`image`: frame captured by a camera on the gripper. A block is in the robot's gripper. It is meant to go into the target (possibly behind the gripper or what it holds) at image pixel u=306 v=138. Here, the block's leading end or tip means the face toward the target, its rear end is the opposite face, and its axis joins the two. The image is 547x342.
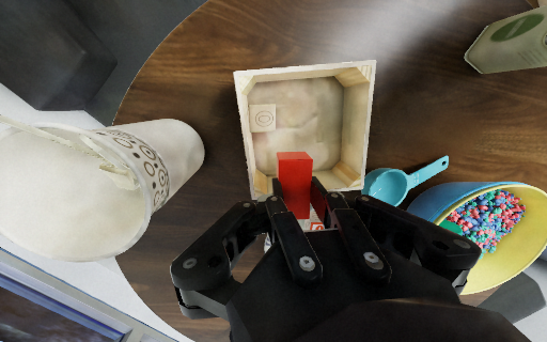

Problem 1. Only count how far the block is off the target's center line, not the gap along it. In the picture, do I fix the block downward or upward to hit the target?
Fix it upward in the picture.
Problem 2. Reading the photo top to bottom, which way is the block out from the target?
Toward the bottom
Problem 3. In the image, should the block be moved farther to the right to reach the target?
Yes
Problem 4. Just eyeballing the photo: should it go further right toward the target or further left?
It should go further right.
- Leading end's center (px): (290, 179)
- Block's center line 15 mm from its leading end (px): (292, 185)
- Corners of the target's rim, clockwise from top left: (238, 76), (371, 64), (359, 186), (254, 196)
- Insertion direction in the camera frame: [-0.05, -0.35, 0.93]
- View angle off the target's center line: 17 deg
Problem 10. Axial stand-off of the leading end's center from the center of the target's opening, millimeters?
Unclear at this size: probably 0 to 18 mm. A closer look would help.
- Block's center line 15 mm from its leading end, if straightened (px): (292, 185)
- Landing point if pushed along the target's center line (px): (288, 174)
